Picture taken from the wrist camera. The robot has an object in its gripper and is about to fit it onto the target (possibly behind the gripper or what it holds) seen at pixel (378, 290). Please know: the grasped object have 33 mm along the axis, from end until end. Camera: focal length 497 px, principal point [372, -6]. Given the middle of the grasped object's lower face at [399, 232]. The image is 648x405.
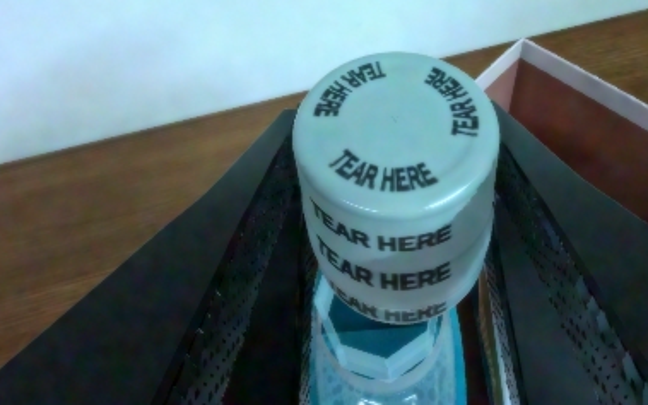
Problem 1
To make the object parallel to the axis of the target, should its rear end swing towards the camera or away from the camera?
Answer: towards

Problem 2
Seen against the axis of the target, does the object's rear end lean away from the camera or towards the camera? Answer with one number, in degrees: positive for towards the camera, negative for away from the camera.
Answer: -4.2

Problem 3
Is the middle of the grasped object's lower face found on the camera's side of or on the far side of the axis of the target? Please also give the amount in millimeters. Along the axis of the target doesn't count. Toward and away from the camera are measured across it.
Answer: far side, 3 mm

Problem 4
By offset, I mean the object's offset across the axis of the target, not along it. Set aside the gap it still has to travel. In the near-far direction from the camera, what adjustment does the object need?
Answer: Move it nearer the camera.

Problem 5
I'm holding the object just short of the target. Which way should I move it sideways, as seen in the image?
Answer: Left.

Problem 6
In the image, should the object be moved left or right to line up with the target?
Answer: Left
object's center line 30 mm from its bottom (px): [394, 128]
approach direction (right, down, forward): [0.05, 0.76, 0.64]
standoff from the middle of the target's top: 18 mm
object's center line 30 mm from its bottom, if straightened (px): [396, 140]
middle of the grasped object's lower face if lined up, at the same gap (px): [374, 252]
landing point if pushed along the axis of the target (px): [401, 271]
